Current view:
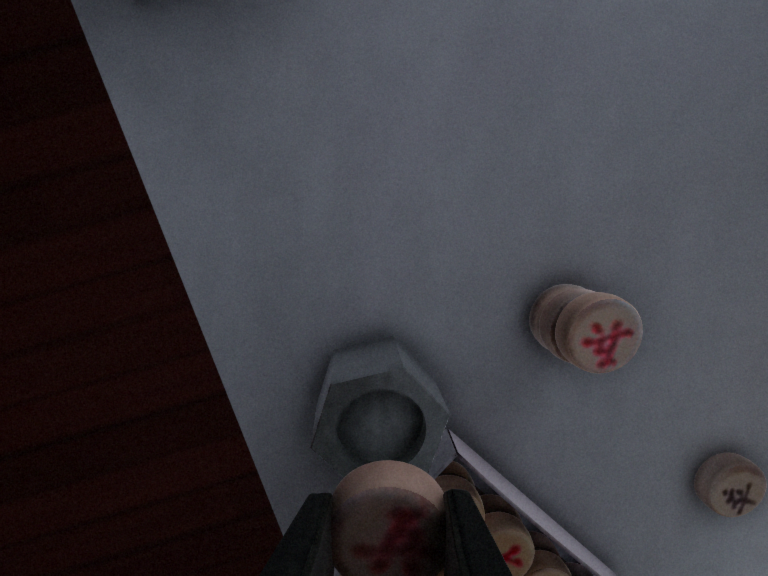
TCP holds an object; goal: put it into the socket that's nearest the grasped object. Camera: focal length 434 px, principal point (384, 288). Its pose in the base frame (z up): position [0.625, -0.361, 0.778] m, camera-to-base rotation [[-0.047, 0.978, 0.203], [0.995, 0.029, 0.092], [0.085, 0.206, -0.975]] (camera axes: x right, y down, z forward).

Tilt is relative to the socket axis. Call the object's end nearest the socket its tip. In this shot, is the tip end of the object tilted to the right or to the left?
It's tilted to the right.
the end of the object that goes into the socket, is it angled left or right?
right
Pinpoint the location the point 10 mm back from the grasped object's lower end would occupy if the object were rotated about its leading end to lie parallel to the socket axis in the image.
(393, 544)
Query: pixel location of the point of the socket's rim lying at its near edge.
(375, 389)
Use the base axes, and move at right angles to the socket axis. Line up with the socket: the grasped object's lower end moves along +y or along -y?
+y
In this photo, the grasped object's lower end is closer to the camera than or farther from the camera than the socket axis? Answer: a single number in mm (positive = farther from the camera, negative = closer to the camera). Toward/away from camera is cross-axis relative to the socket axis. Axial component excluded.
-6.3
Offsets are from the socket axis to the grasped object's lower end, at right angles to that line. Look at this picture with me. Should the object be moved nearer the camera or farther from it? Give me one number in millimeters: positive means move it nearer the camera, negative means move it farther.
-6.3 mm
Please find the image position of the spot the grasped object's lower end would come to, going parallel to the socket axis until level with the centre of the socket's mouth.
(375, 414)
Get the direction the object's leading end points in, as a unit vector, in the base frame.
[0.00, 0.11, -0.99]
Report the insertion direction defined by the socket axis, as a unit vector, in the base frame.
[0.00, 0.00, -1.00]
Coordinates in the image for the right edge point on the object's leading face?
(447, 503)
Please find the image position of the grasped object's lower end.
(388, 509)
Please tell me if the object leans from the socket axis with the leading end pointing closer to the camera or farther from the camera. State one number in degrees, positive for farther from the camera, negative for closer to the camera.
1
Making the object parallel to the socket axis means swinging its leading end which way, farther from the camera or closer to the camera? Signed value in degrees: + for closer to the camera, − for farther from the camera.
1
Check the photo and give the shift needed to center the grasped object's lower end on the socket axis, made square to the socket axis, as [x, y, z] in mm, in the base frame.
[6.1, 1.9, 0.0]
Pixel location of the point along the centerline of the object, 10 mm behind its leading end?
(388, 544)
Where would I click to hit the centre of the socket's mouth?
(380, 431)
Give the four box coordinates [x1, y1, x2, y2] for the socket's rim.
[335, 389, 426, 472]
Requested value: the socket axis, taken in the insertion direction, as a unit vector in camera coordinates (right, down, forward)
[-0.08, -0.21, 0.97]
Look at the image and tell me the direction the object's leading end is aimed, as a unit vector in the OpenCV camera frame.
[0.03, -0.20, 0.98]
